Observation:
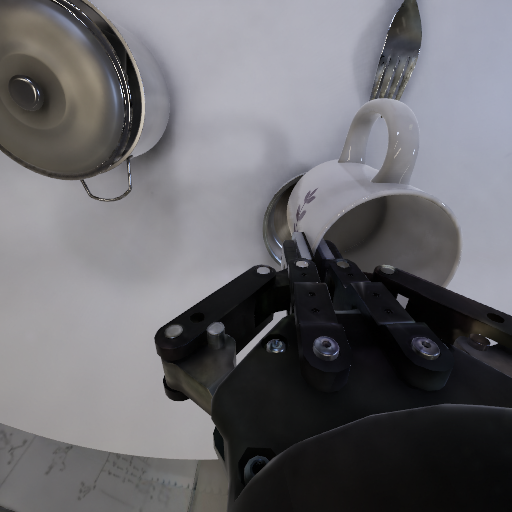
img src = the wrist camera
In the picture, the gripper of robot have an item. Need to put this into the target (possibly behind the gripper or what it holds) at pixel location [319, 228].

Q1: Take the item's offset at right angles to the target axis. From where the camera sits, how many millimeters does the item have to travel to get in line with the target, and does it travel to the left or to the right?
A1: 11.6 mm, to the left
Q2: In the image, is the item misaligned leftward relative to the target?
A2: No
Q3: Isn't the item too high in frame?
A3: Yes
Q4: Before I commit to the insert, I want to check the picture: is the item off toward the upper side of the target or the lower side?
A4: It's off toward the upper side in the picture.
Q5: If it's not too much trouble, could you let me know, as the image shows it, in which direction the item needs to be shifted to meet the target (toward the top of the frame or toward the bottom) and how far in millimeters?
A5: Toward the bottom of the frame, 16.3 mm
